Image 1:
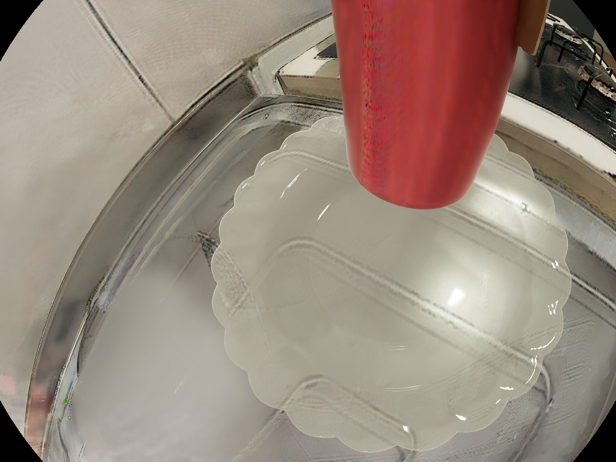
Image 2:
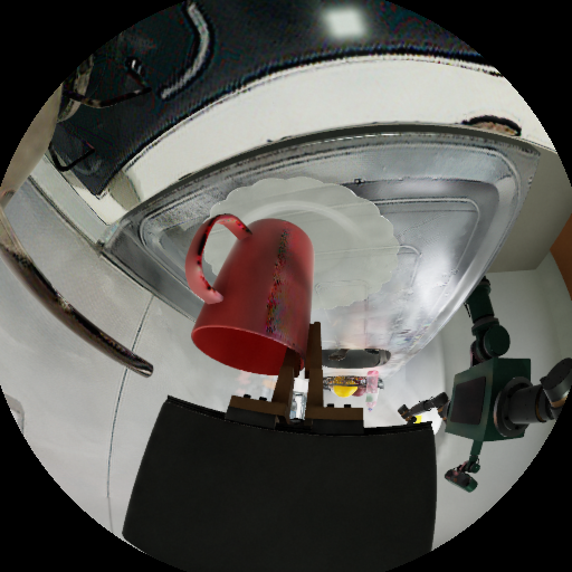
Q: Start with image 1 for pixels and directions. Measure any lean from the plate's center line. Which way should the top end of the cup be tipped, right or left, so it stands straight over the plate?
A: It should be tipped left.
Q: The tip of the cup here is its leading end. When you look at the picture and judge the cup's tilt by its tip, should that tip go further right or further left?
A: The tip should go further right.
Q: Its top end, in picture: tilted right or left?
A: right
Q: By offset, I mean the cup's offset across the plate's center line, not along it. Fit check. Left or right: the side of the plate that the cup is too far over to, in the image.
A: Right
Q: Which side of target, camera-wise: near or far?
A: Far.
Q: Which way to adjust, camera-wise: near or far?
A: Near.
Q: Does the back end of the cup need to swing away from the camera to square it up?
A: No
